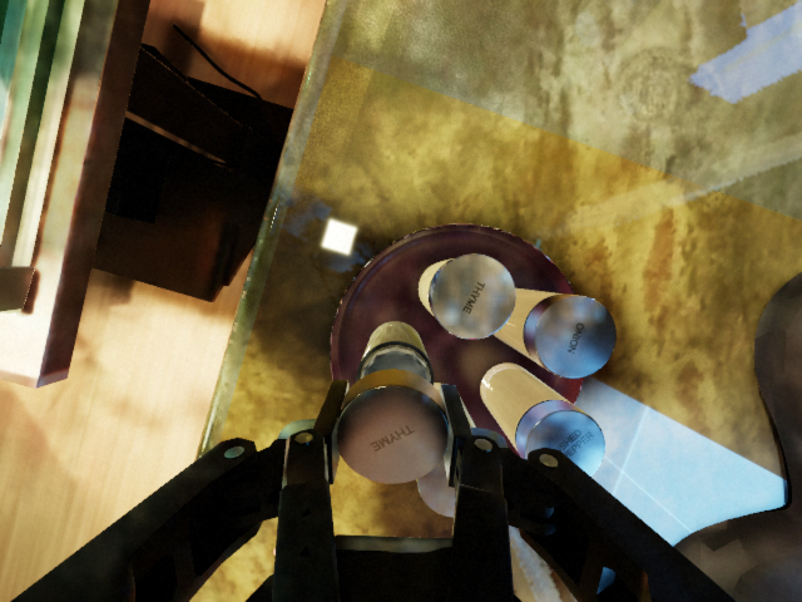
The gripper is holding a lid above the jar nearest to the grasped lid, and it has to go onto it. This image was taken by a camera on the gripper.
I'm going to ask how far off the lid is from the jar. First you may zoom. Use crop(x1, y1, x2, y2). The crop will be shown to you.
crop(300, 330, 500, 530)
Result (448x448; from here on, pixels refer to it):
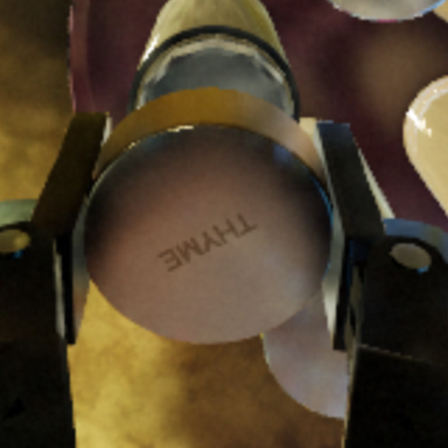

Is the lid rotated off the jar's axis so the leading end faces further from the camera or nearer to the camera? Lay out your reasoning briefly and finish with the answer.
If it were straight, the lid would be seen about 25° from end-on
It's seen about 34° from end-on
Its rear end leans 34 - 25 = 9° further from the camera, so its leading end points nearer to the camera
Final answer: nearer

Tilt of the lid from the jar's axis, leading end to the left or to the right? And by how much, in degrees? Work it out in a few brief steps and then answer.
Leading end at (209, 194)
10 mm back along its center line: (207, 228)
If it were straight, that would be at (208, 220)
The difference has a component of 1.3 px to the left
At about 5.86 px/mm, that's 1.3 / 5.86 = 0.2 mm
Its rear end leans asin(0.2 / 10) = 1° that way, so its leading end points to the right
Final answer: 1 deg right

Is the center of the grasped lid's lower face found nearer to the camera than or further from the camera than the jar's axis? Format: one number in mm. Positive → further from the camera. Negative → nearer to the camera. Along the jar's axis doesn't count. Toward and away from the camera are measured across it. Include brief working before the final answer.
Leading end at (209, 194), jar at (214, 126)
Gap along the axis ≈ 35.8 mm
Pushed straight on, it lands at (210, 126)
Its miss has a component of 0.2 px nearer to the camera
Scale that way ≈ 4.17 px/mm
Offset = 0.2 / 4.17 = 0.0 mm
Final answer: 0.0
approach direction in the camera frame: [-0.02, -0.08, 1.00]
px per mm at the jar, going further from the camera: 4.2
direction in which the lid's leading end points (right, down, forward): [0.01, -0.24, 0.97]
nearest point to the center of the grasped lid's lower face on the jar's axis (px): (214, 194)
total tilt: 9 deg
